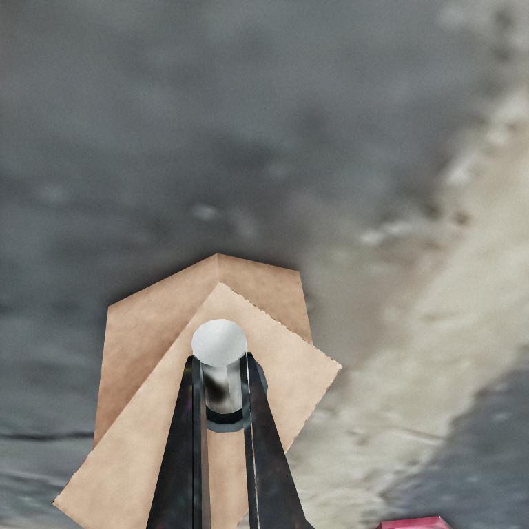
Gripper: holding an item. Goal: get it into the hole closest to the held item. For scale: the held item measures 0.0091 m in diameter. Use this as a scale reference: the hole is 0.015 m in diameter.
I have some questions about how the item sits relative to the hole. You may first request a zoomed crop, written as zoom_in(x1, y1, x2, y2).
zoom_in(140, 300, 290, 450)
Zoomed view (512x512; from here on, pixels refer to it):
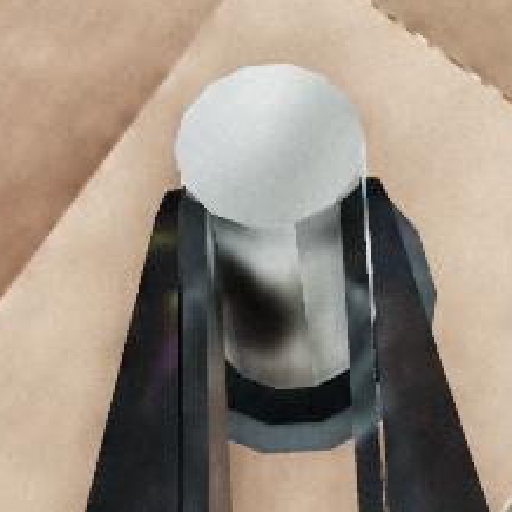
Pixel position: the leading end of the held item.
(293, 312)
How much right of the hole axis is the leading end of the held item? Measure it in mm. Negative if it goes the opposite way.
0.3
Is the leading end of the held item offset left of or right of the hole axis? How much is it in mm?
Right, 0.3 mm
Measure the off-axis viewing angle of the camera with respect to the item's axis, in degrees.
27°
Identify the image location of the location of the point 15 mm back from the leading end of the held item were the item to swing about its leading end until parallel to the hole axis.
(293, 281)
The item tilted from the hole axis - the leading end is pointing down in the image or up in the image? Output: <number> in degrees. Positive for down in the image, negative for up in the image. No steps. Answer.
21
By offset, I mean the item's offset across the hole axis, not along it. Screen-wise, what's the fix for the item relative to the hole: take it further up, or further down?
Take it further up on the screen.
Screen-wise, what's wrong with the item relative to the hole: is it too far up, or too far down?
It's too far down on the screen.
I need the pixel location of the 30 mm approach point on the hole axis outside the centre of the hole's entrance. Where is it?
(288, 240)
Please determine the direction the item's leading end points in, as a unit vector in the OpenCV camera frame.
[0.02, 0.62, 0.79]
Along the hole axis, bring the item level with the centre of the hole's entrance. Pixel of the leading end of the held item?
(293, 338)
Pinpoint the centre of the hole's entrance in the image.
(289, 302)
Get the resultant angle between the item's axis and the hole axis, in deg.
22°
